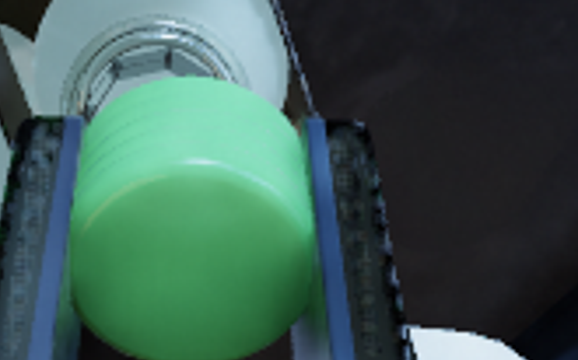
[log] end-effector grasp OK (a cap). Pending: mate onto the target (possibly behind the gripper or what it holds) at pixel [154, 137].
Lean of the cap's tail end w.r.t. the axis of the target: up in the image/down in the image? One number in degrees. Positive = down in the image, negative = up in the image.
+20
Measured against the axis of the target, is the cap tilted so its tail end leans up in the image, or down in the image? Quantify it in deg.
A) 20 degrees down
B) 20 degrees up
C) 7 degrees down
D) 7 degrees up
A
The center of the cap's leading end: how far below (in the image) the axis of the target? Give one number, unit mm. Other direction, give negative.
+0.2
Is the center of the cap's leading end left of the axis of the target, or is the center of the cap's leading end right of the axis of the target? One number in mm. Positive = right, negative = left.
+4.3
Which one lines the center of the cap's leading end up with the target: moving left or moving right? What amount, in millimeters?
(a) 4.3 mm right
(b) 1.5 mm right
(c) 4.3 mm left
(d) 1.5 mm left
c
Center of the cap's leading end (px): [190, 173]
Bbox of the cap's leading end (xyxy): [73, 70, 306, 267]
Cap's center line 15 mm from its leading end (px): [189, 257]
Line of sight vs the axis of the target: 11 degrees
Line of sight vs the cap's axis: 33 degrees
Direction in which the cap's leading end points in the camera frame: [-0.02, -0.48, 0.88]
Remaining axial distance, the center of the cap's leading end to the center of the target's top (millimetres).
Unclear from nearly end-on: probably 11 to 25 mm. A look from the side would settle it.
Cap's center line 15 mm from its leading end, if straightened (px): [191, 208]
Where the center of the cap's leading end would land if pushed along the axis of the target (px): [188, 138]
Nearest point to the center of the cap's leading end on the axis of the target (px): [150, 172]
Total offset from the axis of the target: 4.3 mm
